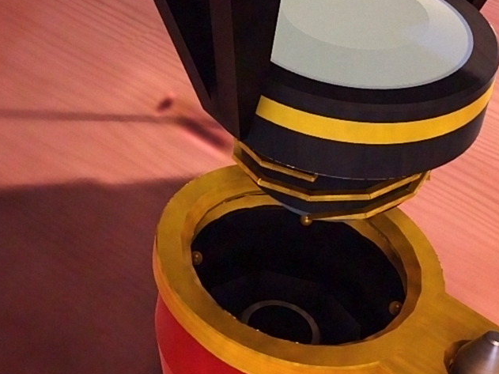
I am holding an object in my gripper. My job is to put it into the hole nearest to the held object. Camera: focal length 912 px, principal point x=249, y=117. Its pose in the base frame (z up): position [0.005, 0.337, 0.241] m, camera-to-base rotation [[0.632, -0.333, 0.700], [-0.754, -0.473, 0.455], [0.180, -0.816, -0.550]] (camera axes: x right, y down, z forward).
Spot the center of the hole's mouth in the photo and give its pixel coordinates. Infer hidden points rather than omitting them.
x=302, y=251
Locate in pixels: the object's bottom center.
x=327, y=176
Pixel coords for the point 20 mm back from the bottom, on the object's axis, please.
x=341, y=92
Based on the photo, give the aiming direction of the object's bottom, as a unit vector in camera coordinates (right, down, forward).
[-0.08, 0.81, 0.58]
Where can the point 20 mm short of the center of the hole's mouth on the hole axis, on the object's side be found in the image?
x=327, y=165
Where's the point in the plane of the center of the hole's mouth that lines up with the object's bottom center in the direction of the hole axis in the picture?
x=322, y=193
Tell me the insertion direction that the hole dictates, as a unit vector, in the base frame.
[0.00, 0.00, -1.00]
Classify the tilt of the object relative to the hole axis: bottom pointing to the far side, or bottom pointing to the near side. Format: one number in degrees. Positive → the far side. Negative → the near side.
+3
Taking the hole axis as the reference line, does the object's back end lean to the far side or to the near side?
near side
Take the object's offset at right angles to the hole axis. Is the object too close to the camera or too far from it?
Too far
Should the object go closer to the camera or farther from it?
Closer
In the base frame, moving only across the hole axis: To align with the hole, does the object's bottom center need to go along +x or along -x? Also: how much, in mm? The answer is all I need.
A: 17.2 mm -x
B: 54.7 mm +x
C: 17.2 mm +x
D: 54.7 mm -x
A
